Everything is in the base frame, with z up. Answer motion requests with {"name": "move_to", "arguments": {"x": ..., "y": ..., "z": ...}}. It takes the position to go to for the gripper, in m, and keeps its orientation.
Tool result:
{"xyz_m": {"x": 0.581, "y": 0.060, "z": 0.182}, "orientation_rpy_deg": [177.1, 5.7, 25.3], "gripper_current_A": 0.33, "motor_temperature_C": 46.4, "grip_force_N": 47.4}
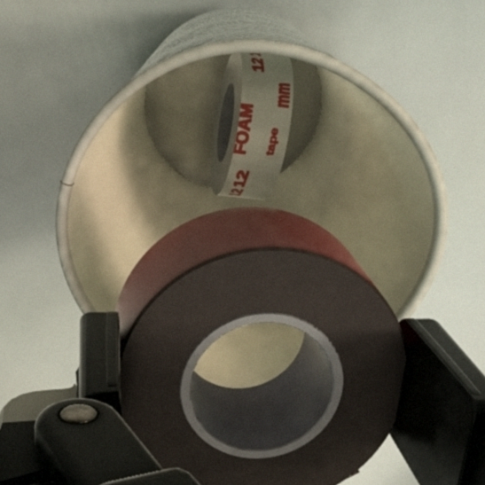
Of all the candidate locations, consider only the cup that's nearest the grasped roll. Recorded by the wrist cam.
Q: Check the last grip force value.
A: 47.4 N
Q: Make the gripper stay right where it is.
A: {"name": "move_to", "arguments": {"x": 0.581, "y": 0.060, "z": 0.182}}
